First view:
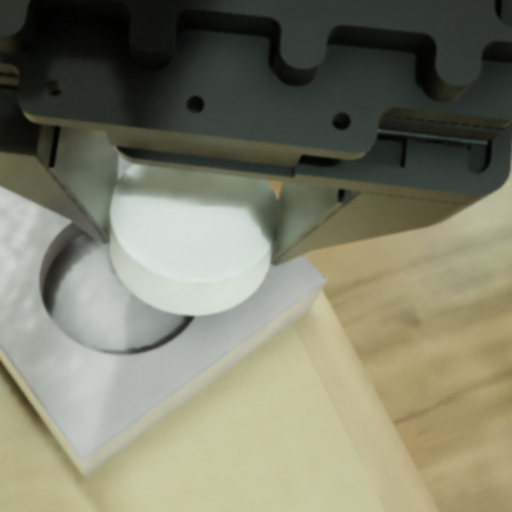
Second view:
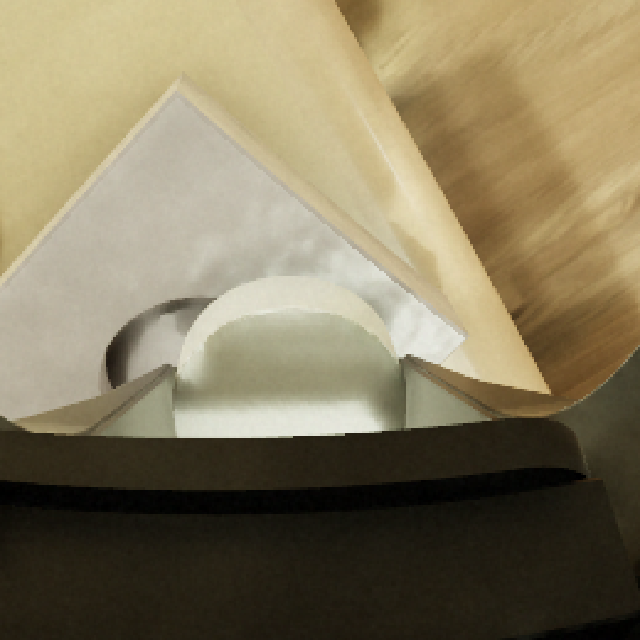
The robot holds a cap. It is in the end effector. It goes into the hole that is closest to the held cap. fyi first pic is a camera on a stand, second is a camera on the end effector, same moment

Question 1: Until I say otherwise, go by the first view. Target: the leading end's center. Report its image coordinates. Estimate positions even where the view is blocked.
[190, 245]

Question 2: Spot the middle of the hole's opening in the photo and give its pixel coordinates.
[122, 277]

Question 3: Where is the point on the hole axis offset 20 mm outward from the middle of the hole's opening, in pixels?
[122, 241]

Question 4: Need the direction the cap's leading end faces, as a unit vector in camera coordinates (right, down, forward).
[-0.01, 0.54, 0.84]

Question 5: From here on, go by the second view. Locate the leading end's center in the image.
[288, 374]

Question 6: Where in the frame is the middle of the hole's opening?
[205, 390]

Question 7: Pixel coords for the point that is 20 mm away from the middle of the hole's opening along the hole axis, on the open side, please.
[202, 443]

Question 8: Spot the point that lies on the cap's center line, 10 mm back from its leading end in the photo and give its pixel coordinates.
[289, 397]

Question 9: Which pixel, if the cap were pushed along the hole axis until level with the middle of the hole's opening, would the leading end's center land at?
[285, 355]

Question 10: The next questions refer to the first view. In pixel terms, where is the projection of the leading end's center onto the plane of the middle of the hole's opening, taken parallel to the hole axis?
[187, 260]

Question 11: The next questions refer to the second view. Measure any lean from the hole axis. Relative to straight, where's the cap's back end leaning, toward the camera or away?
It's leaning toward the camera.

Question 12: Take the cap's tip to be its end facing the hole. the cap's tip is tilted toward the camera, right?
no

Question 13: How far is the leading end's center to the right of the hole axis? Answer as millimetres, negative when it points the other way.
+17.3

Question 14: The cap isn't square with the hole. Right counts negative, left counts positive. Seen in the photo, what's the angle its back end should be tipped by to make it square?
-2°

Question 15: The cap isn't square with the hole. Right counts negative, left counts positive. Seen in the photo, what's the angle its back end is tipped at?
2°

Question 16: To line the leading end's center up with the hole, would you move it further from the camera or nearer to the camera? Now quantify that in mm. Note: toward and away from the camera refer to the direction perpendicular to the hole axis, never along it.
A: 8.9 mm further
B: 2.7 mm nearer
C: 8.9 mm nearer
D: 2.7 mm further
A
